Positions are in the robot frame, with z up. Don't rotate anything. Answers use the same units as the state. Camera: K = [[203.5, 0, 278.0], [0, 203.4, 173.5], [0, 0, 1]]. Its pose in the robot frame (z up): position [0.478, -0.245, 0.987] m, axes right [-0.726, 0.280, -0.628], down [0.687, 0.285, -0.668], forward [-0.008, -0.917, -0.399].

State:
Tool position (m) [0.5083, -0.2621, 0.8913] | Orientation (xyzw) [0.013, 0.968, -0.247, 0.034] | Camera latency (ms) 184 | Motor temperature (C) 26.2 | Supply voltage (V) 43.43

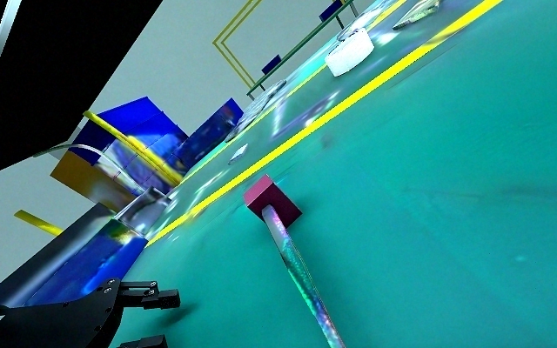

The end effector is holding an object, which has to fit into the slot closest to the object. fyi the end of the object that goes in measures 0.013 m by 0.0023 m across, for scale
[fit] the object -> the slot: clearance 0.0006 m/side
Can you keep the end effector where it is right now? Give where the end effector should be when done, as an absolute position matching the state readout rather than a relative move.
[0.5083, -0.2621, 0.8913]
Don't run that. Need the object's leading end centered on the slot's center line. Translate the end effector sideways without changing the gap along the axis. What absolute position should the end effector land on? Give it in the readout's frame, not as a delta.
[0.5086, -0.2621, 0.8898]
